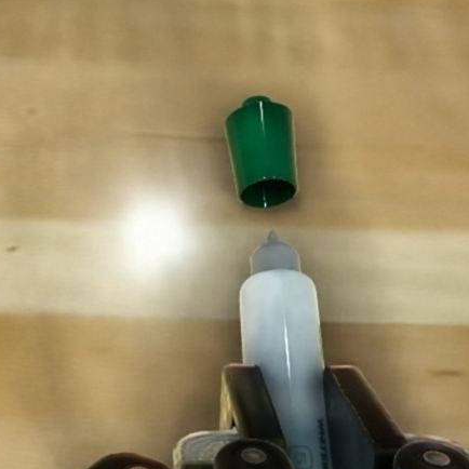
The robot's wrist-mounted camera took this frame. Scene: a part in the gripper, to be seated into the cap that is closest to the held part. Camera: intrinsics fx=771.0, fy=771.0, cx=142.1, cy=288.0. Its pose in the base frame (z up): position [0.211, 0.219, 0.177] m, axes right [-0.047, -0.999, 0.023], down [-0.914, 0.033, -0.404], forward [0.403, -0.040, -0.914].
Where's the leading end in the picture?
(272, 231)
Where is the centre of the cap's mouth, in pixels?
(267, 193)
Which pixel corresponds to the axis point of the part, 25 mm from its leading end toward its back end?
(279, 323)
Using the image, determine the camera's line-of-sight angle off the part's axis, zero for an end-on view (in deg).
57.4°
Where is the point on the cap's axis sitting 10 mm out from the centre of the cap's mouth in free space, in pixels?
(272, 228)
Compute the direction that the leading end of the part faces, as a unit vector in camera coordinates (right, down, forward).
[0.01, -0.88, 0.48]
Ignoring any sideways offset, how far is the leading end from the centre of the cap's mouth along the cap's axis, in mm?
12.0 mm
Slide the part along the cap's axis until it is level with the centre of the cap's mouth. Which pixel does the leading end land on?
(266, 189)
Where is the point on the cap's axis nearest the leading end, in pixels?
(273, 235)
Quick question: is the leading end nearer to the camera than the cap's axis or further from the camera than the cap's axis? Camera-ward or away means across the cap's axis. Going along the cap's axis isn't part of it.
nearer
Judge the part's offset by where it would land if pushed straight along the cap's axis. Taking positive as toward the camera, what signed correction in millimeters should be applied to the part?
-2.2 mm
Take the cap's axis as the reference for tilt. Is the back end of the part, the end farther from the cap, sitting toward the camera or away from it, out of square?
Toward the camera
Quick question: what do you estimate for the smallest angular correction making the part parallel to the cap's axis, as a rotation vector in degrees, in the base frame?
[0, -5, 4]
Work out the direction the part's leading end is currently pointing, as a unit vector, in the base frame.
[0.99, -0.06, -0.08]
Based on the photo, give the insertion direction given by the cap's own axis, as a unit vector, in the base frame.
[1.00, 0.00, 0.00]
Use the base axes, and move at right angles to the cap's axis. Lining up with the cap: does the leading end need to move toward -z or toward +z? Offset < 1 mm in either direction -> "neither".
-z
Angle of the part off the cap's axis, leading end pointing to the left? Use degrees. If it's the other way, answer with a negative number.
-2.2
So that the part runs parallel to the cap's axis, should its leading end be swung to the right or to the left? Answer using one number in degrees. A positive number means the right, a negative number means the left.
-2.2
